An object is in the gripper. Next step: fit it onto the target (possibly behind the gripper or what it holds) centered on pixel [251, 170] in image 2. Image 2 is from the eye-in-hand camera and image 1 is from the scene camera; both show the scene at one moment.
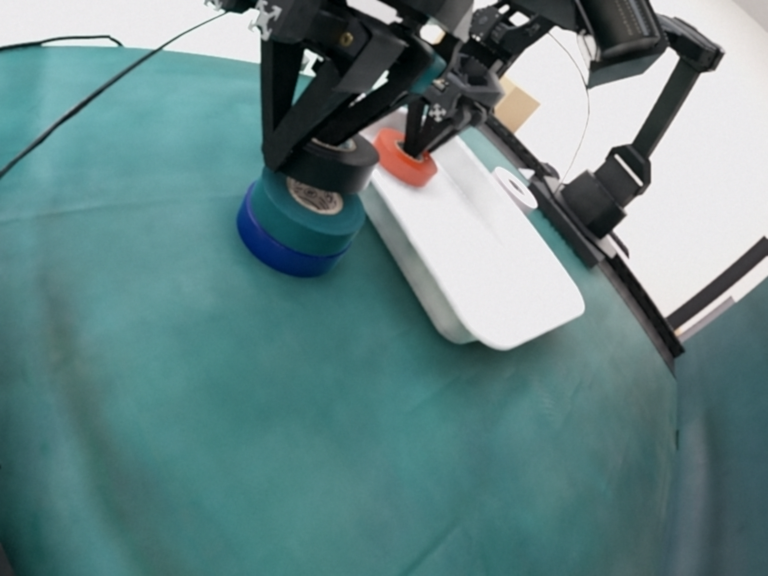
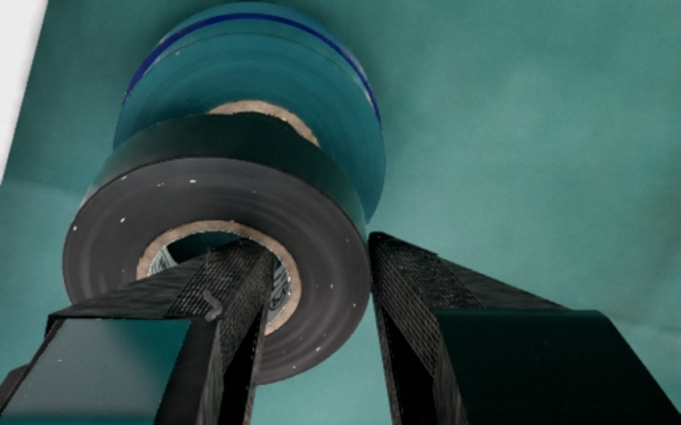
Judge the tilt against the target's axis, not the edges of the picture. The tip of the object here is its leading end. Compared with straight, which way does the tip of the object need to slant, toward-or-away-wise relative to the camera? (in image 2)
Away from the camera

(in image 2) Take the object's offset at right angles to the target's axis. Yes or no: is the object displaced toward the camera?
No

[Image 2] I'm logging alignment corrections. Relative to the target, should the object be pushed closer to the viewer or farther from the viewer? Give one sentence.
It should be pushed closer to the viewer.

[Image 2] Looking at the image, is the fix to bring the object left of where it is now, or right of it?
The fix is to bring it right.

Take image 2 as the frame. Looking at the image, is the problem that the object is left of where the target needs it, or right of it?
It's left of it.

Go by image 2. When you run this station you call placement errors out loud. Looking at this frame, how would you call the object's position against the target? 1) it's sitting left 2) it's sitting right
1
